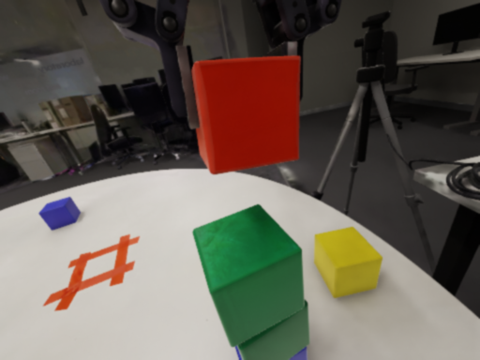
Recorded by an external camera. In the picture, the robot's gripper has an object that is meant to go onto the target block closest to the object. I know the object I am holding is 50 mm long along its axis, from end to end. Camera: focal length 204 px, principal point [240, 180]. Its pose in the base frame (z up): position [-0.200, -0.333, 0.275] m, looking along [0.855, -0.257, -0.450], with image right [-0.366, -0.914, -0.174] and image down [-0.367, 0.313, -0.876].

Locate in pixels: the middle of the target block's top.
[240, 237]

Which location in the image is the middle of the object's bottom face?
[244, 158]

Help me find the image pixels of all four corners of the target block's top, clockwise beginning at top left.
[191, 228], [258, 202], [303, 248], [210, 293]

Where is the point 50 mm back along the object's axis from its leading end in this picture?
[236, 68]

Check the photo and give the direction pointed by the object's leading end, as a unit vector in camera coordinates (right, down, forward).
[0.09, 0.93, 0.34]

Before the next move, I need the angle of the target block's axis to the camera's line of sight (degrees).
47.9 deg

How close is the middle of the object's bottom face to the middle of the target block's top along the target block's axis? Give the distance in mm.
35.5 mm

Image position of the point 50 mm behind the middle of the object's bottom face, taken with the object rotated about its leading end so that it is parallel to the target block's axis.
[228, 68]

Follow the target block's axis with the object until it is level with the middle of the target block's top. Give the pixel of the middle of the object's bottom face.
[252, 204]

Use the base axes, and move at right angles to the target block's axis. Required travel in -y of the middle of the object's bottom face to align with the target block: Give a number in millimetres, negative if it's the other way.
-19.6

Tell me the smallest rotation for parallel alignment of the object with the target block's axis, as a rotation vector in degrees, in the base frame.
[-7, -5, 0]

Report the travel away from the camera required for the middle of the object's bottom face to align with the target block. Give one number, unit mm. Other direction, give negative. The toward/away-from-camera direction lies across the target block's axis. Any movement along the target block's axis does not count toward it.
-30.0

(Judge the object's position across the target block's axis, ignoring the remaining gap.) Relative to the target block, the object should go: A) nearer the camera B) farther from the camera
A

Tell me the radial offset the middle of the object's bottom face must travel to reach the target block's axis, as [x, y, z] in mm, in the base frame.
[-25.5, 19.6, 0.0]

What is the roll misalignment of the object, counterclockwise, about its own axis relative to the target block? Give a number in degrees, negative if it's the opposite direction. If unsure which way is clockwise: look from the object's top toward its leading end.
-4.1

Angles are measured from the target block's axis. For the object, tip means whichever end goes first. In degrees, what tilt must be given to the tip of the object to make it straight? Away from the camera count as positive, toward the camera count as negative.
+6.6°

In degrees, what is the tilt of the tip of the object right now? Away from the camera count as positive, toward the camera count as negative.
-6.6°

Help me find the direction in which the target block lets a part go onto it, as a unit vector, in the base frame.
[0.00, 0.00, -1.00]

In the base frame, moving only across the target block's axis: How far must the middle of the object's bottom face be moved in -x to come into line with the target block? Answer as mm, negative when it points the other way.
25.5

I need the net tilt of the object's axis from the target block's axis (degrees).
8.4 deg
